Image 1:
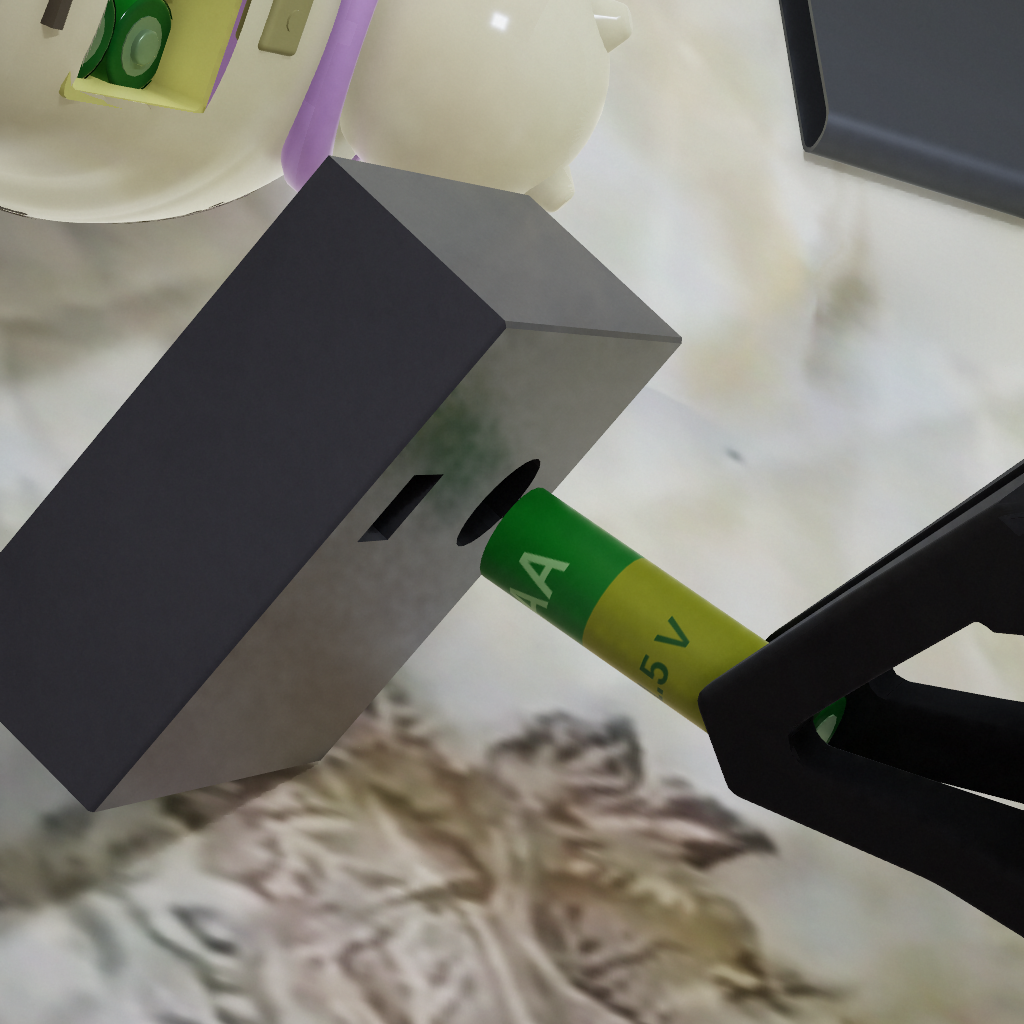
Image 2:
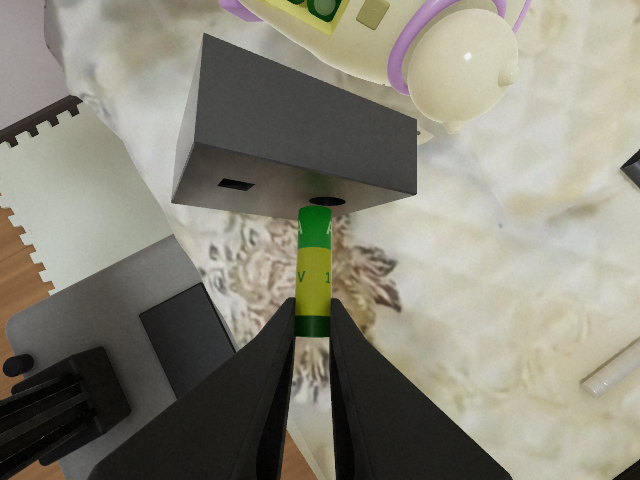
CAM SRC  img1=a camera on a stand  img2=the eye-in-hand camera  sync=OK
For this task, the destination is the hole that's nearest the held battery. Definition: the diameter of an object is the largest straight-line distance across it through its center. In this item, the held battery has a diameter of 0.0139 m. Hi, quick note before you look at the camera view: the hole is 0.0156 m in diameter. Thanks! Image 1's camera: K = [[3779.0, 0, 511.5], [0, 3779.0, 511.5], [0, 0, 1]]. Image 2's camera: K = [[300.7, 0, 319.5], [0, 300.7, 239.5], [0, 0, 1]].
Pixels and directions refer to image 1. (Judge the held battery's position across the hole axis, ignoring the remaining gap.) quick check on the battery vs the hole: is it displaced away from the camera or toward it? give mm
toward the camera, 5.0 mm
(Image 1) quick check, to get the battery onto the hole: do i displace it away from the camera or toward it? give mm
away from the camera, 5.0 mm
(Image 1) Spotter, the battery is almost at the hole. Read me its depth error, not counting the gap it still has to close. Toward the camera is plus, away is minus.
+5.0 mm
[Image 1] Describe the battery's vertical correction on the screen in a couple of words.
Move it up
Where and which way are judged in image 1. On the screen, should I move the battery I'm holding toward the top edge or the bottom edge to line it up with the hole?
top
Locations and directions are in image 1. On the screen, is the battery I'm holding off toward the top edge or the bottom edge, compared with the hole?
bottom
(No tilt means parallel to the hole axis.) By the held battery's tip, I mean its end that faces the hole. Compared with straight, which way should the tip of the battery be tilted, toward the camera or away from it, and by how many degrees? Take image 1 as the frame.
Toward the camera, 7°
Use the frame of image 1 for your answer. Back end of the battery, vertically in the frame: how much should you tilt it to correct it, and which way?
9°, down
